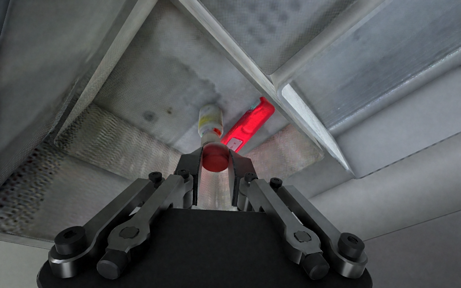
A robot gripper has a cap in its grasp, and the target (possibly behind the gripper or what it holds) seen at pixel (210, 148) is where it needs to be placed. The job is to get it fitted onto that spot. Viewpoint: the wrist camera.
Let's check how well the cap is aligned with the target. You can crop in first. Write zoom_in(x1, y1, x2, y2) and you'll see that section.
zoom_in(150, 90, 250, 190)
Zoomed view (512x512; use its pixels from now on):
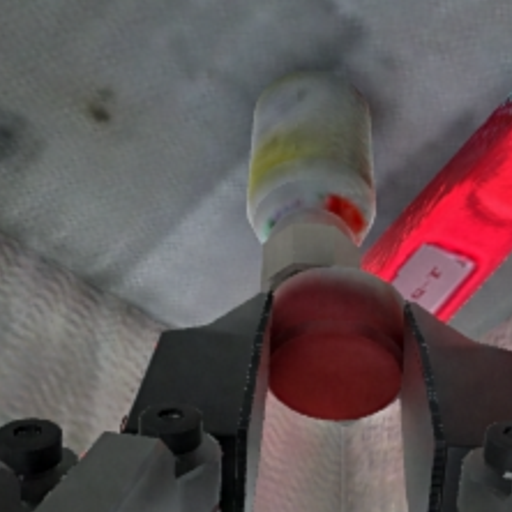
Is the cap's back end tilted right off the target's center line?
No
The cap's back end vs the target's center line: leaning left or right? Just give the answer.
Left
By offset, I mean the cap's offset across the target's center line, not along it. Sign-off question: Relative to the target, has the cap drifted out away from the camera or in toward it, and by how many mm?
In toward the camera, 3.5 mm
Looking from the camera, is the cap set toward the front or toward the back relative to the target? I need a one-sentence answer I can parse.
It is set toward the front.
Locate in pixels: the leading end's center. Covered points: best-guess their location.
(339, 316)
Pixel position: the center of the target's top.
(310, 300)
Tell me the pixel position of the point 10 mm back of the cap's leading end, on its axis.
(334, 363)
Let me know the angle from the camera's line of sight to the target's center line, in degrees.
45
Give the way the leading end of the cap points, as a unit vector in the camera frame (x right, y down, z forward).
[0.01, -0.69, 0.73]
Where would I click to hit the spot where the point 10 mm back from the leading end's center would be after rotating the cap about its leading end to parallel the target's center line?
(340, 363)
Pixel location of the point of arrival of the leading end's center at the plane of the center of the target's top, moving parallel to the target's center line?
(338, 284)
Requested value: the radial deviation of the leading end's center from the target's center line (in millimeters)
5.8
